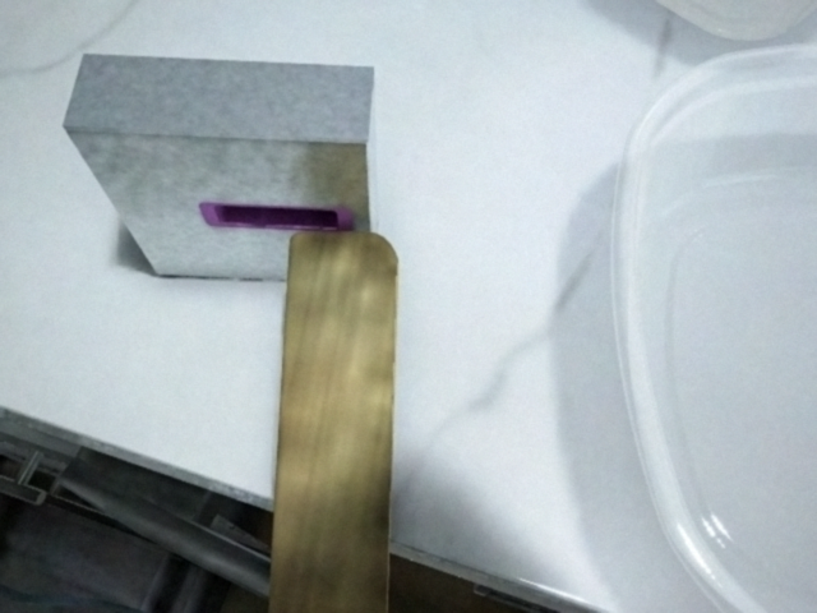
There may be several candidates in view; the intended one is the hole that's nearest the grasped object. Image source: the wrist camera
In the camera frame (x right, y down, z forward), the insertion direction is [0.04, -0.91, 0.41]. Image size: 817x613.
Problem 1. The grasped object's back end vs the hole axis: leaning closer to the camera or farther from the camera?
closer

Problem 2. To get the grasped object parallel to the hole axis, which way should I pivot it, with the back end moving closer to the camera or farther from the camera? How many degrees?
5 degrees farther

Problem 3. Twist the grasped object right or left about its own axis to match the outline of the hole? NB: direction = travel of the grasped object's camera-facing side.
left

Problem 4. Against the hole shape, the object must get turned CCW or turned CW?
CCW

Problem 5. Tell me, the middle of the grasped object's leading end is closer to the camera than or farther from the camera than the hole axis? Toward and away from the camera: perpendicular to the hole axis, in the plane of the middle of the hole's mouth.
farther

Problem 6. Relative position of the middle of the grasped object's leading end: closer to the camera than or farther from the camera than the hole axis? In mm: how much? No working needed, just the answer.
2 mm farther

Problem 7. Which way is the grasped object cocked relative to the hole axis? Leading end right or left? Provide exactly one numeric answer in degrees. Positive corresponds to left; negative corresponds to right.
0

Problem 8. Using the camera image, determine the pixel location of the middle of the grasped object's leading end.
(346, 235)

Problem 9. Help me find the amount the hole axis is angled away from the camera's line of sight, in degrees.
60

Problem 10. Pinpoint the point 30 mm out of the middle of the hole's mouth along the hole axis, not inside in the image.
(263, 322)

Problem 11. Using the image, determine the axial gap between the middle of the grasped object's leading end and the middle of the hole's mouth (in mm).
2

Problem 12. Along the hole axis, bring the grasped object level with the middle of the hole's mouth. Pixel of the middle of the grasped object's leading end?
(347, 229)

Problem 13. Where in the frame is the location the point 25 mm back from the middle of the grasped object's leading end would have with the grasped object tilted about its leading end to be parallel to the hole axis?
(339, 320)

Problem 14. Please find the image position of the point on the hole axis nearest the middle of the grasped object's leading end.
(276, 223)
